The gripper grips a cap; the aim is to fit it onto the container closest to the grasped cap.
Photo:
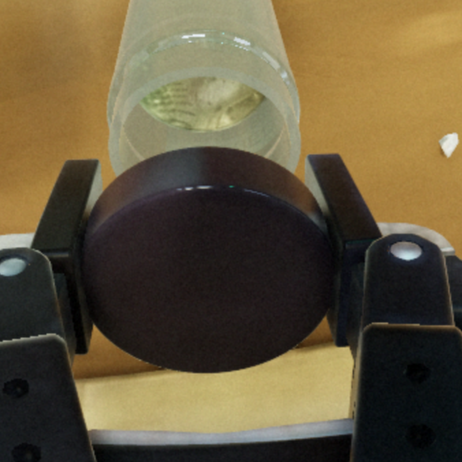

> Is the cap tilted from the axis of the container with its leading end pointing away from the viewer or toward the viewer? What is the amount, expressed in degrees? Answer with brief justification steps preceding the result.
If it were straight, the cap would be seen about 45° from end-on
It's seen about 40° from end-on
Its back end leans 45 - 40 = 5° toward the viewer, so its leading end points away from the viewer
Answer: Away, 5 degrees

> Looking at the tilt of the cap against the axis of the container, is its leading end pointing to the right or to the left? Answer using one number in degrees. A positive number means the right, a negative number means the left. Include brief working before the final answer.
Leading end at (206, 248)
10 mm back along its center line: (208, 285)
If it were straight, that would be at (208, 289)
The difference has a component of 0.0 px to the left
At about 5.88 px/mm, that's 0.0 / 5.88 = 0.0 mm
Its back end leans asin(0.0 / 10) = 0° that way
Answer: 0

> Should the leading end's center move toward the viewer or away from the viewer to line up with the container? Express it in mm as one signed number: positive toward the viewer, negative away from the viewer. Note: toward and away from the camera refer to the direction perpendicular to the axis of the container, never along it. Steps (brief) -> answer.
Leading end at (206, 248), container at (204, 151)
Gap along the axis ≈ 19.2 mm
Pushed straight on, it lands at (203, 182)
Its miss has a component of 31.2 px away from the viewer
Scale that way ≈ 3.9 px/mm
Offset = 31.2 / 3.9 = 8.0 mm
Answer: 8.0

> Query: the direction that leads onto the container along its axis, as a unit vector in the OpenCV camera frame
[-0.08, -0.49, 0.87]

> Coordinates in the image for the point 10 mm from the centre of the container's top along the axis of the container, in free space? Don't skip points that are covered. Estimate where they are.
(206, 183)

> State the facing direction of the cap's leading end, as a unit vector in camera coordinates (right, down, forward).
[-0.08, -0.41, 0.91]

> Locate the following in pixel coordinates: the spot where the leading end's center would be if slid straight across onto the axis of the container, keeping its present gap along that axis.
(207, 216)
